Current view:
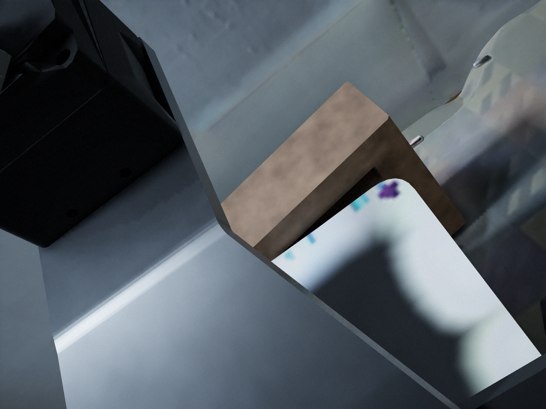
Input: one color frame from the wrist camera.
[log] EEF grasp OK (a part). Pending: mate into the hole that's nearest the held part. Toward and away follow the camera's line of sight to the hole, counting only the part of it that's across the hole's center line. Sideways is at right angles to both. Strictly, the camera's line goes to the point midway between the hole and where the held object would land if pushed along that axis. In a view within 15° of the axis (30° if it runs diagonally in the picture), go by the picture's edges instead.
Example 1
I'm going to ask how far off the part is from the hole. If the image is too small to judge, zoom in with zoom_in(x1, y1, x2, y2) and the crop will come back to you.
zoom_in(150, 60, 490, 400)
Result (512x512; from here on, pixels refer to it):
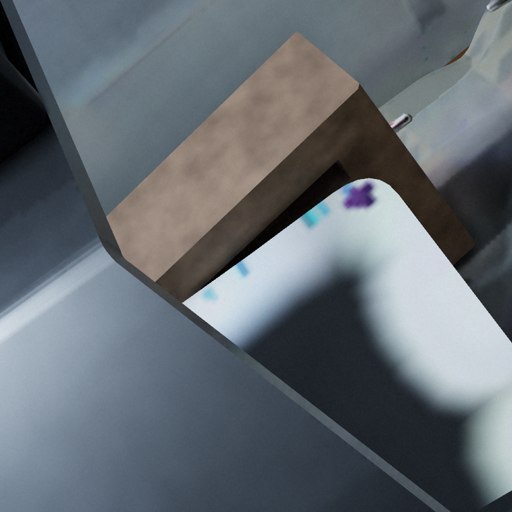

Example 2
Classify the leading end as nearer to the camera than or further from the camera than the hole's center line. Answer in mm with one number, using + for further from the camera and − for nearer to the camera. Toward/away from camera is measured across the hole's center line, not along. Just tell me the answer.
-3.0

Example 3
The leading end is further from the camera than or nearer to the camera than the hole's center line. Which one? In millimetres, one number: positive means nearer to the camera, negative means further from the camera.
3.0

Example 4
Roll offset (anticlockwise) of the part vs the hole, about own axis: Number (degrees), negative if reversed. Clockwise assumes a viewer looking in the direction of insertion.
-1

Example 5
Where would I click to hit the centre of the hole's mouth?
(237, 270)

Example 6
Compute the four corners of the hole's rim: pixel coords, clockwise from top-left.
(123, 362), (338, 159), (352, 176), (143, 373)

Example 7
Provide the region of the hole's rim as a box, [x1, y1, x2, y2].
[123, 159, 352, 373]

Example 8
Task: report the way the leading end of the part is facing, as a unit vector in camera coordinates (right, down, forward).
[-0.31, -0.66, 0.68]

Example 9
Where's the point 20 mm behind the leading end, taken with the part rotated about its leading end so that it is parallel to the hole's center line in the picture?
(305, 314)

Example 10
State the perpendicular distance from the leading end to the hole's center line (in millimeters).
6.5
